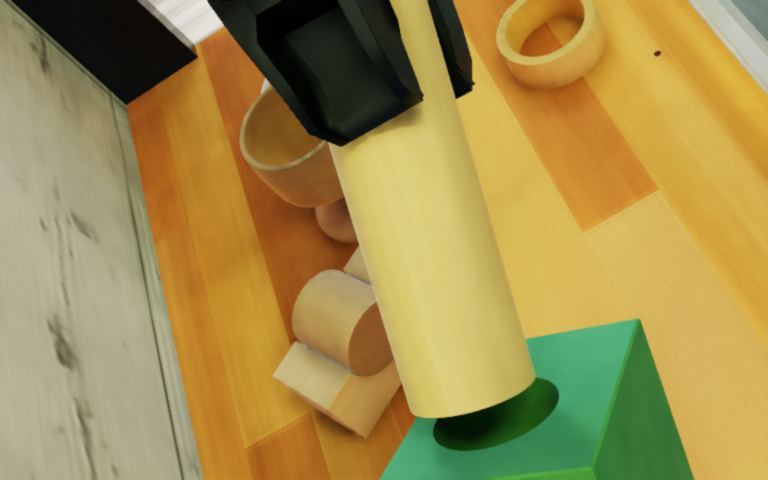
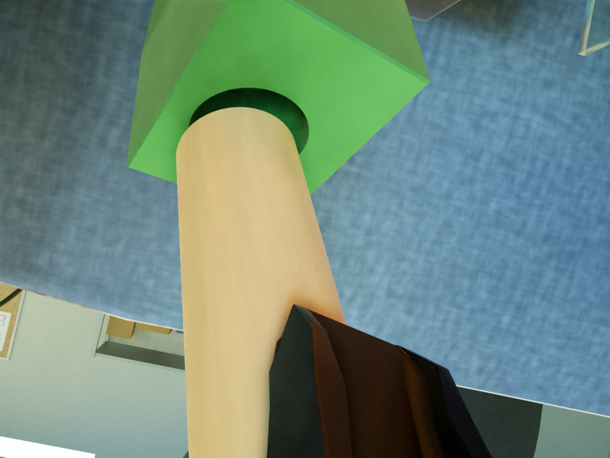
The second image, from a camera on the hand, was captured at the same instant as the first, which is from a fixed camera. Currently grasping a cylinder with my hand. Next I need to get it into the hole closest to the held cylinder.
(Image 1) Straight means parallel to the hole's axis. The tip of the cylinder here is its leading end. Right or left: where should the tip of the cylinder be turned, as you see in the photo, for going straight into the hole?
right
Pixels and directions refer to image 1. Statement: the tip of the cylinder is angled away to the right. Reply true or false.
false
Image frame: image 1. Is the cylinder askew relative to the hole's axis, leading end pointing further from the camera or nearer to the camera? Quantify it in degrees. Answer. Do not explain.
Nearer, 9°
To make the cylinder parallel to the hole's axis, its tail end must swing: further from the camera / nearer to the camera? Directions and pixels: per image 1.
Nearer
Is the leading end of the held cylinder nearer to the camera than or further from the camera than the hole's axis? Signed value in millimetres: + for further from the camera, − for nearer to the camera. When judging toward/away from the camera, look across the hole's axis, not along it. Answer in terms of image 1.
-0.9
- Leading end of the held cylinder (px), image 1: (472, 391)
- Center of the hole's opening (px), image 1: (495, 412)
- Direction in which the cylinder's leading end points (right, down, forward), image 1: [0.29, 0.95, 0.12]
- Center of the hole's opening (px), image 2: (249, 134)
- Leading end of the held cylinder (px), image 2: (237, 157)
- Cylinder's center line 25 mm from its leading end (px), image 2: (249, 231)
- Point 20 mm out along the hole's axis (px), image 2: (251, 196)
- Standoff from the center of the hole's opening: 7.1 mm
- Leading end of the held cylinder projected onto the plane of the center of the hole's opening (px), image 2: (237, 136)
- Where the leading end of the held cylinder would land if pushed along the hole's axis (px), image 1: (483, 418)
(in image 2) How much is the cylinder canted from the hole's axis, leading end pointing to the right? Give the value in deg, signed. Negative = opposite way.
-5
